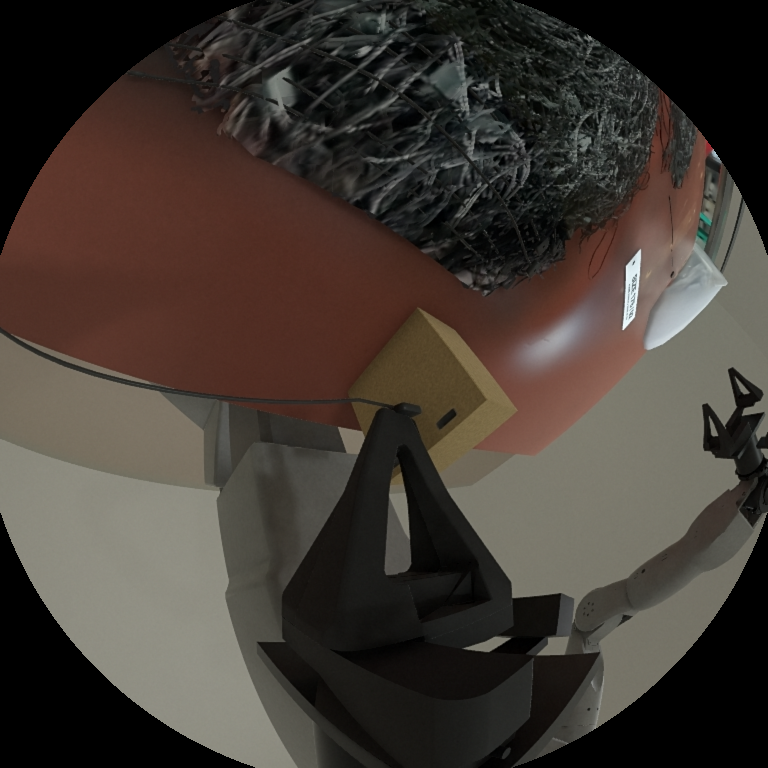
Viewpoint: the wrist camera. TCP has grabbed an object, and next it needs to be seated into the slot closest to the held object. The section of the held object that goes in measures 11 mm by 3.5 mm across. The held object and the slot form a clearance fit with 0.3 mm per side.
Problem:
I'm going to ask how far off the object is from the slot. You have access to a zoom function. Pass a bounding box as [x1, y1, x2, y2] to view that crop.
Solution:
[330, 340, 490, 500]
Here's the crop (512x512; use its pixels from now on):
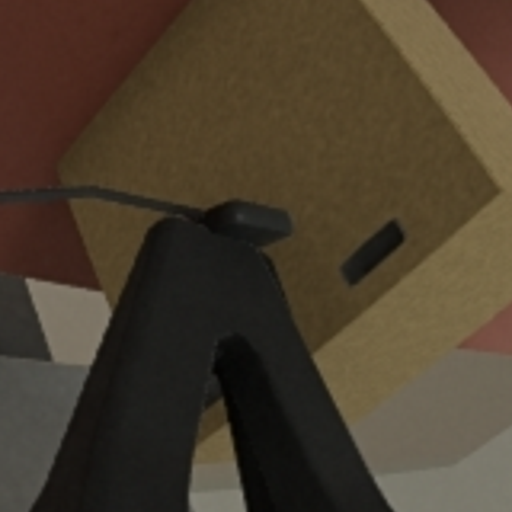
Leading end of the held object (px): (266, 235)
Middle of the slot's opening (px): (372, 253)
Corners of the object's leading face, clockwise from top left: (234, 235), (296, 209), (299, 236), (237, 259)
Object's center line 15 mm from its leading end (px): (175, 218)
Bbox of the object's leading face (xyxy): [234, 209, 299, 259]
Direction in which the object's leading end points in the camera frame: [0.76, 0.20, 0.62]
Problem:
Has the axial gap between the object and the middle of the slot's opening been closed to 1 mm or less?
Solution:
No
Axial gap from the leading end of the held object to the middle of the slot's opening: 0.024 m
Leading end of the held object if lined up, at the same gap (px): (266, 233)
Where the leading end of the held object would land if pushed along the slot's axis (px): (371, 254)
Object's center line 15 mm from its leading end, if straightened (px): (180, 219)
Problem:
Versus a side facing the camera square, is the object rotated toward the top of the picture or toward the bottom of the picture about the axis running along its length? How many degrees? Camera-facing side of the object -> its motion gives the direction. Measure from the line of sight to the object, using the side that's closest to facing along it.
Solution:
Up, 24.3°
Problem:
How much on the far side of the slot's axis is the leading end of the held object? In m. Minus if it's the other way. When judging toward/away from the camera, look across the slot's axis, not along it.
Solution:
0.000
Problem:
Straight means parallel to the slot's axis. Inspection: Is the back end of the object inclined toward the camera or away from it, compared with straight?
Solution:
The back end is inclined 3.4° away from the camera.
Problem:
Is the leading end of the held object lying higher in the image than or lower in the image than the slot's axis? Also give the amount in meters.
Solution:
0.000 m
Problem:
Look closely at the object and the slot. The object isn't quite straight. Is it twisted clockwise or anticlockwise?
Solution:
clockwise
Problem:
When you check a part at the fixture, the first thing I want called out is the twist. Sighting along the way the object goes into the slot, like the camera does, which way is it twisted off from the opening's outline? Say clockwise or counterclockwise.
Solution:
clockwise
